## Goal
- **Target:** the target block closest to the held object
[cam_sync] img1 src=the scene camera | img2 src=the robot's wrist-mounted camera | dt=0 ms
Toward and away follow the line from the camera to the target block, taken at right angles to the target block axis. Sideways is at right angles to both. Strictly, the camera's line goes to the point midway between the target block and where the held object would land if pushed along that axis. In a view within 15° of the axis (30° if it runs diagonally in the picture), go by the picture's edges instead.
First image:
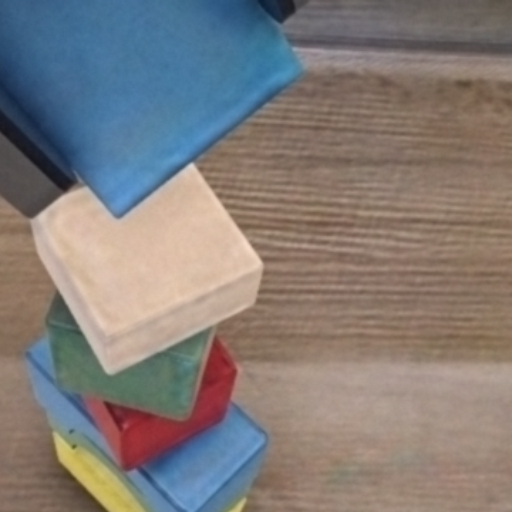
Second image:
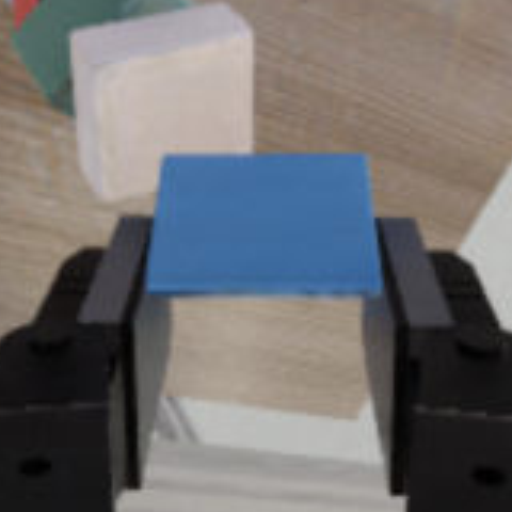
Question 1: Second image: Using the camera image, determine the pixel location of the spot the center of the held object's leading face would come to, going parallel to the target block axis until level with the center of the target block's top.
[178, 118]
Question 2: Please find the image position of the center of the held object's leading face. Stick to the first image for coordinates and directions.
[149, 71]
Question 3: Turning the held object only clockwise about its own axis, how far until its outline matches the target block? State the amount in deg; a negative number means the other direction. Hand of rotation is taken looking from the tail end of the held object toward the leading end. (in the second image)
2
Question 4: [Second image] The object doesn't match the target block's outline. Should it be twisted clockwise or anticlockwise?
clockwise
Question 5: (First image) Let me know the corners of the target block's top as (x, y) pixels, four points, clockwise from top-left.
[25, 206], [182, 143], [268, 262], [105, 340]
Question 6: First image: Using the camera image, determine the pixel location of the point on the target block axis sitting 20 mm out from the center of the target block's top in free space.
[148, 156]
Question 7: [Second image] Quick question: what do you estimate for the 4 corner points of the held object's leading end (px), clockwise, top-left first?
[163, 149], [367, 147], [361, 293], [175, 293]
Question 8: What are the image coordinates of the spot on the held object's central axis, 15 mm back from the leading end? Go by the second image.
[265, 293]
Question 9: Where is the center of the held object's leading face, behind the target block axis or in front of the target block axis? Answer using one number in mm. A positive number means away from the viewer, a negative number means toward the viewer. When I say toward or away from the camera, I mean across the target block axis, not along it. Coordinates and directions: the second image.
0
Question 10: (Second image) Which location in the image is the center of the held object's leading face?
[266, 224]
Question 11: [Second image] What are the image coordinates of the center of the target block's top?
[178, 119]
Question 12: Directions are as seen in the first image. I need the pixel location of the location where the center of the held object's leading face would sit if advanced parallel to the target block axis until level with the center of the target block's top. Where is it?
[146, 233]
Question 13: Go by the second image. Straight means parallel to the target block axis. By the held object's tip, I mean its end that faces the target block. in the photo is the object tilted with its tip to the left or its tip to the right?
right
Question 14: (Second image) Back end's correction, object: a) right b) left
a
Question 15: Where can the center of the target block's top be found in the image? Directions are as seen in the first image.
[146, 234]
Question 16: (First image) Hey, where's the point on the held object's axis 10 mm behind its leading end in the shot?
[121, 29]
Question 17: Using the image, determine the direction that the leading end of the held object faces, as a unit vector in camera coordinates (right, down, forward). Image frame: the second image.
[0.06, -0.56, 0.83]
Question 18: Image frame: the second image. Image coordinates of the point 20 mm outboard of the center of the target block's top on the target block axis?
[222, 174]
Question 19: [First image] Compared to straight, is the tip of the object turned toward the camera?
No
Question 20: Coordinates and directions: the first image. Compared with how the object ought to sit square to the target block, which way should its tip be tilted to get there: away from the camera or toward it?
Toward it
